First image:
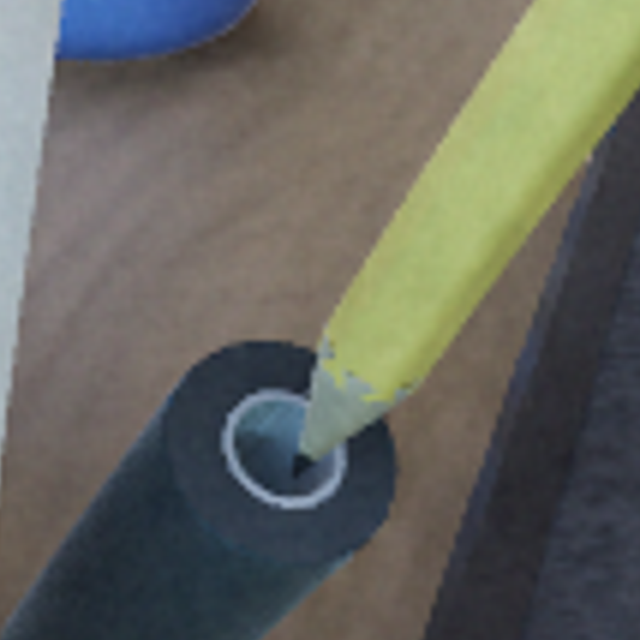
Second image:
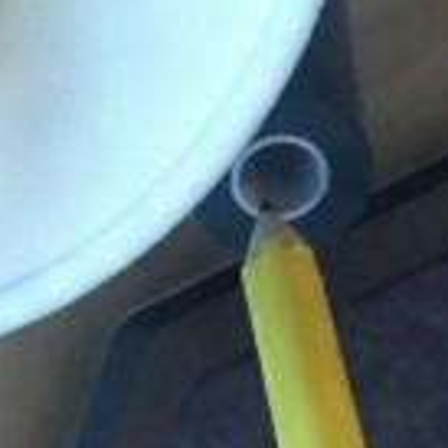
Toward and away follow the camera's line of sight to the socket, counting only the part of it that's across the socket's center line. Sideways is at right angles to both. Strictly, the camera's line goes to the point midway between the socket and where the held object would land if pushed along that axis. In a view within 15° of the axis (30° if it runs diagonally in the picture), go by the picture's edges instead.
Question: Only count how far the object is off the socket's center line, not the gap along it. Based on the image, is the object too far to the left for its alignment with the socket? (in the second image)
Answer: Yes
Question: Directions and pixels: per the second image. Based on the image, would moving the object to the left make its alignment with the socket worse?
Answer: Yes
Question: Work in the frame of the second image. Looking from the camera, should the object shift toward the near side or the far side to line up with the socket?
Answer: Near side
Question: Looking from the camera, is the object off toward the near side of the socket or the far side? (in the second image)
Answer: Far side
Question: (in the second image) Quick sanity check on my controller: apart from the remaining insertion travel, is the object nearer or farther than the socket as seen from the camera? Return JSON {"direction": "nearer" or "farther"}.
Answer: {"direction": "farther"}
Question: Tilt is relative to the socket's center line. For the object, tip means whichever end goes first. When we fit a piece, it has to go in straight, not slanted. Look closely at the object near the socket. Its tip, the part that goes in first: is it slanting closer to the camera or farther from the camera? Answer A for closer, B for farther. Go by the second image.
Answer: B
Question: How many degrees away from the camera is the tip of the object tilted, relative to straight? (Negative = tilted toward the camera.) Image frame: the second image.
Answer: 6°
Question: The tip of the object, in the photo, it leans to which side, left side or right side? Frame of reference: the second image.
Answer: left
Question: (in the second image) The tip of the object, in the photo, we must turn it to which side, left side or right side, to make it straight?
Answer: right
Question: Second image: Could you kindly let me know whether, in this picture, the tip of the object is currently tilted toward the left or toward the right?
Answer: The tip is tilted toward the left.
